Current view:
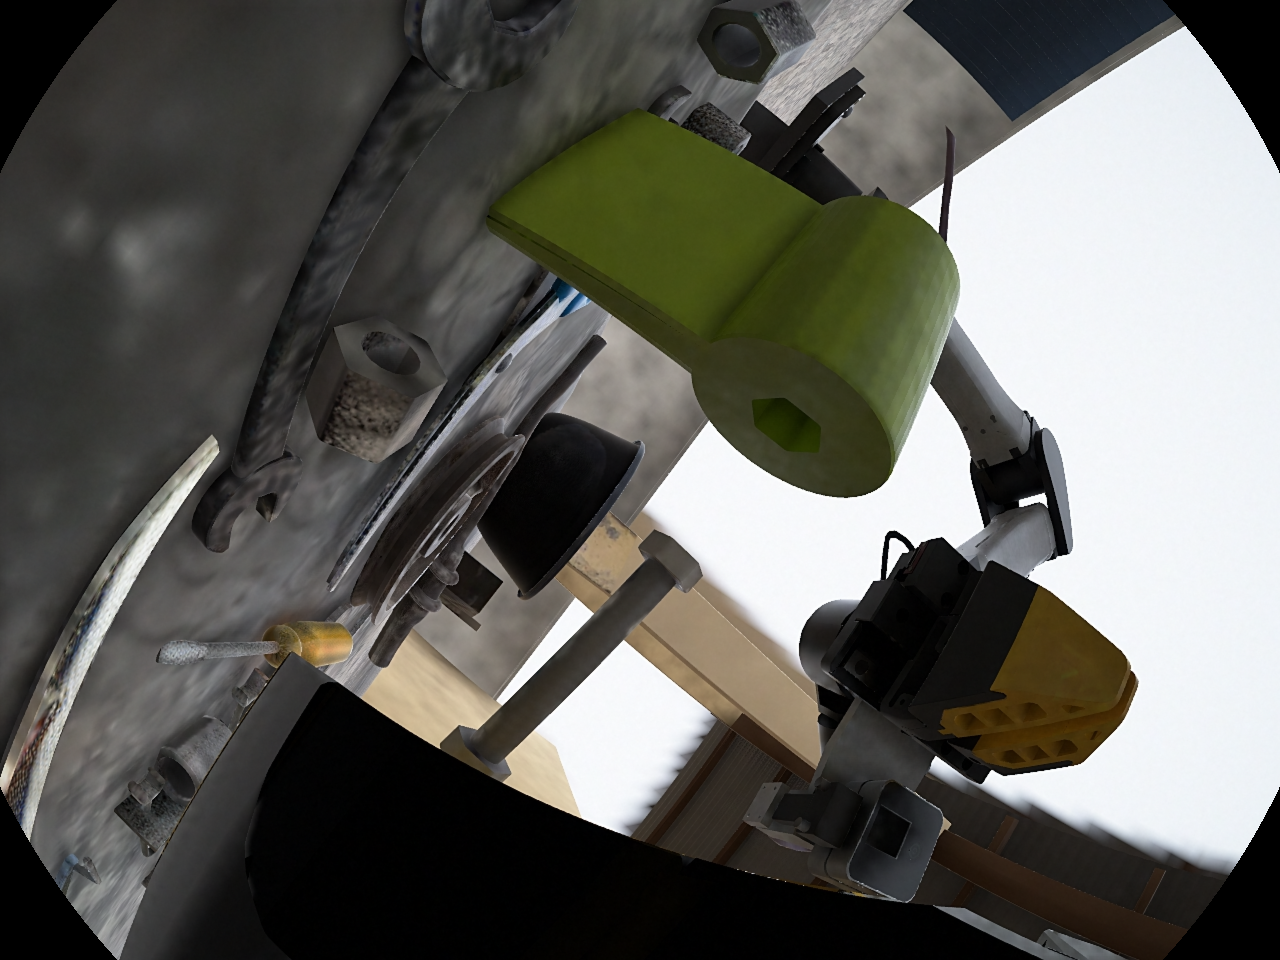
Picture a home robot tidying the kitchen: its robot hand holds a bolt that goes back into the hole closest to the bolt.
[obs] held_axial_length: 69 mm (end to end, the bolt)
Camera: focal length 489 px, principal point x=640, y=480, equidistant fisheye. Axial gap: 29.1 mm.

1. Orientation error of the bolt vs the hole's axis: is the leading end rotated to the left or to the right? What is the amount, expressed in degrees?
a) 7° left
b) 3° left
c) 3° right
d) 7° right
d
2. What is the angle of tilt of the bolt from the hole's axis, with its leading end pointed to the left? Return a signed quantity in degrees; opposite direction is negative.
-7
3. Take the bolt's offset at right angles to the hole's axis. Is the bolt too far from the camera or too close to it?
Too far from the camera, by 2.1 mm.
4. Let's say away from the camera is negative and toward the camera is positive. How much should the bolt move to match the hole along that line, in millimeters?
+2.1 mm
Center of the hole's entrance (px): x=785, y=426
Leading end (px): x=678, y=552
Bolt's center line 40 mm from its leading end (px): x=503, y=732
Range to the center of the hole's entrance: 8.8 cm
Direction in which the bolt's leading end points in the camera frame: [0.68, -0.68, 0.27]
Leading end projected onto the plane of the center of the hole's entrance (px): x=768, y=421
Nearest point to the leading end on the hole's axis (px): x=696, y=561
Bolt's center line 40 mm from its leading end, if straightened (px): x=528, y=753
